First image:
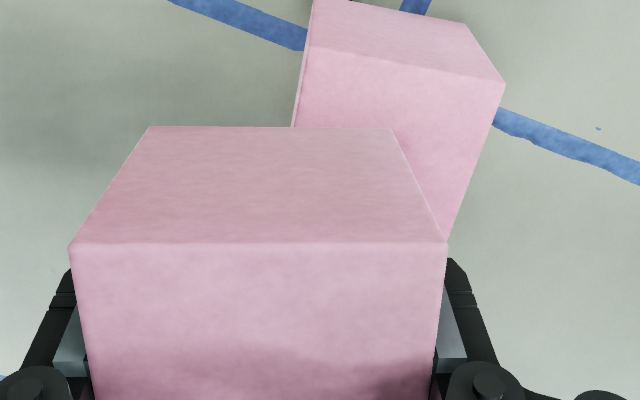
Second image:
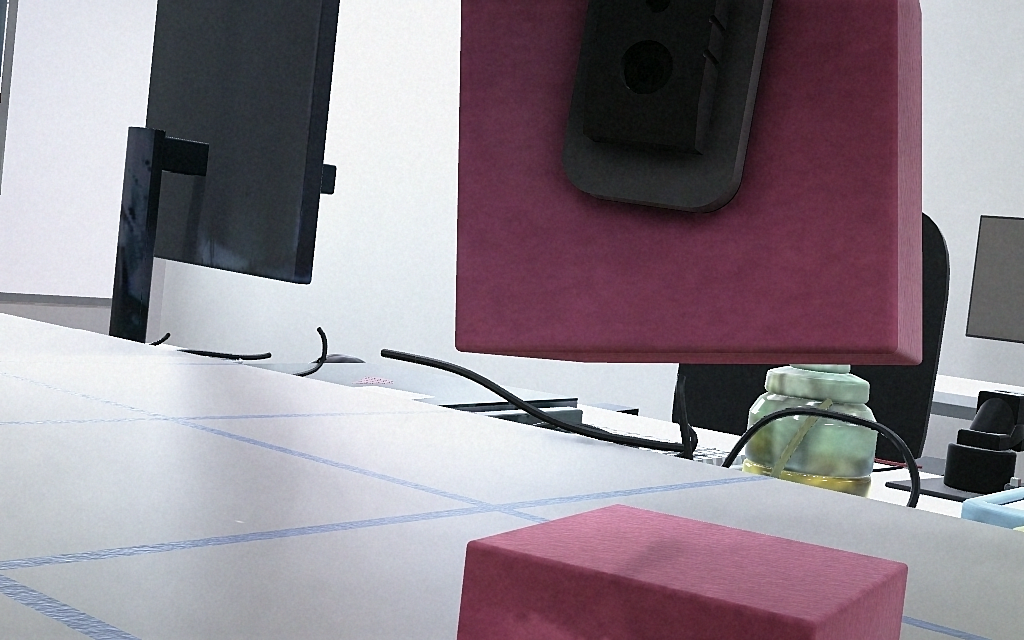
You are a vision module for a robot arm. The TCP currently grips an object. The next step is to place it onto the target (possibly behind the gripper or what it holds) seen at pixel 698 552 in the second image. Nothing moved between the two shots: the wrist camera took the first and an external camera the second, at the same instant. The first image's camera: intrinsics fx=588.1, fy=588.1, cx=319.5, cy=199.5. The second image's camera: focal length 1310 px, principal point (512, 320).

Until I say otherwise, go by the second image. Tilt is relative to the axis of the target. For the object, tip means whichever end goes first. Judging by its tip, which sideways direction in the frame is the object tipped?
Right
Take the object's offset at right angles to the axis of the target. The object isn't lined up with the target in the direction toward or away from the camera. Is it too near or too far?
Too near
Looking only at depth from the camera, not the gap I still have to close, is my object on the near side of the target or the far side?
It's on the near side.
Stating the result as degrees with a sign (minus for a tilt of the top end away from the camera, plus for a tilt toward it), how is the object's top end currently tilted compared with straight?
-5°
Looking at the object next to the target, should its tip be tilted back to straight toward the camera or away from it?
Its tip should be tilted back away from the camera.
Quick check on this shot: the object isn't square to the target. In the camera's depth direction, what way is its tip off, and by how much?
Toward the camera, 5°
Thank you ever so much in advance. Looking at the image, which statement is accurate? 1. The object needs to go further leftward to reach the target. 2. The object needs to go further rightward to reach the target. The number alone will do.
2
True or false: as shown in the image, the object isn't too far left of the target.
False
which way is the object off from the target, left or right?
left
